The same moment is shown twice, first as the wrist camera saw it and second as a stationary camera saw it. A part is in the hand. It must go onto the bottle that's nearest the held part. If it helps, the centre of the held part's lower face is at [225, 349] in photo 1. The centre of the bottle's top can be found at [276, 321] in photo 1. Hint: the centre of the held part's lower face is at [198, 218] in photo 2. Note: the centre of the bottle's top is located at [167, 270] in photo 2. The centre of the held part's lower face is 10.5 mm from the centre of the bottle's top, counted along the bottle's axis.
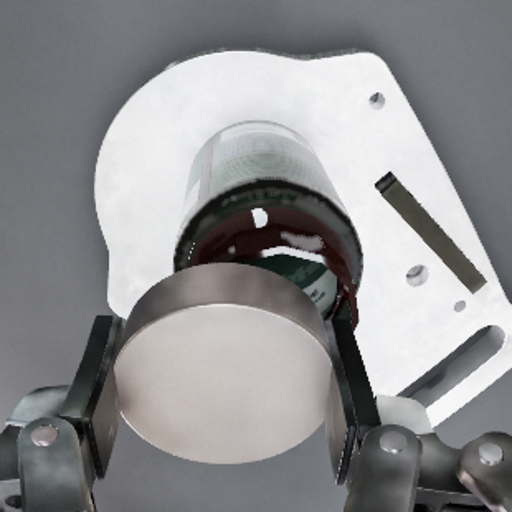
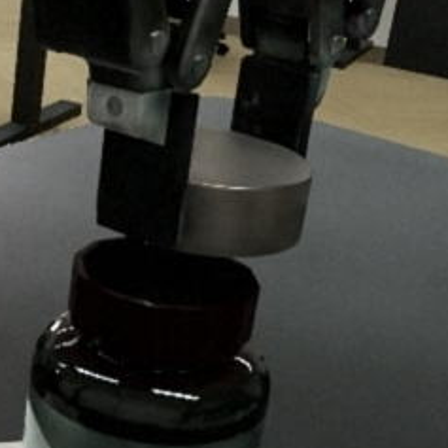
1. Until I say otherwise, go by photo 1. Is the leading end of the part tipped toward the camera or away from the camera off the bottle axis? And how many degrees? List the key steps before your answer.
Leading end at [225, 349]
10 mm back along its center line: [224, 374]
If it were straight, that would be at [225, 374]
The difference has a component of 0.2 px away from the camera
At about 2.93 px/mm, that's 0.2 / 2.93 = 0.1 mm
Its rear end leans asin(0.1 / 10) = 1° that way, so its leading end points toward the camera
So: Toward, 1 degree

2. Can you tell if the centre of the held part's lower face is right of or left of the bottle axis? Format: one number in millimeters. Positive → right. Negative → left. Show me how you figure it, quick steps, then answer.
Leading end at [225, 349], bottle at [276, 321]
Gap along the axis ≈ 10.5 mm
Pushed straight on, it lands at [225, 327]
Its miss has a component of 51.2 px left
Scale that way ≈ 3.55 px/mm
Offset = 51.2 / 3.55 = 14.4 mm
So: -14.4

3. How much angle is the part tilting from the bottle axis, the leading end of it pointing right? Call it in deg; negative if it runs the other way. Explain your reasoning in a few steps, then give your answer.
Leading end at [225, 349]
10 mm back along its center line: [224, 374]
If it were straight, that would be at [225, 374]
The difference has a component of 0.3 px left
At about 4.0 px/mm, that's 0.3 / 4.0 = 0.1 mm
Its rear end leans asin(0.1 / 10) = 1° that way, so its leading end points right
So: 1

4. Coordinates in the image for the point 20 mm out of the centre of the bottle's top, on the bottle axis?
[282, 366]

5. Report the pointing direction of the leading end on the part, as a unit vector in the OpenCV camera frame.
[0.03, -0.29, 0.96]

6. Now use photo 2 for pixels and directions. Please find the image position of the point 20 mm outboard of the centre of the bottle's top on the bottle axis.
[178, 196]

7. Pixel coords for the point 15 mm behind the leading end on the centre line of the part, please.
[206, 164]

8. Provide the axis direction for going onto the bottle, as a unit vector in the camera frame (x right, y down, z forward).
[-0.14, 0.91, 0.39]

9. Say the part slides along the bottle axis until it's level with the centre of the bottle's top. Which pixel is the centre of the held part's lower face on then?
[192, 255]
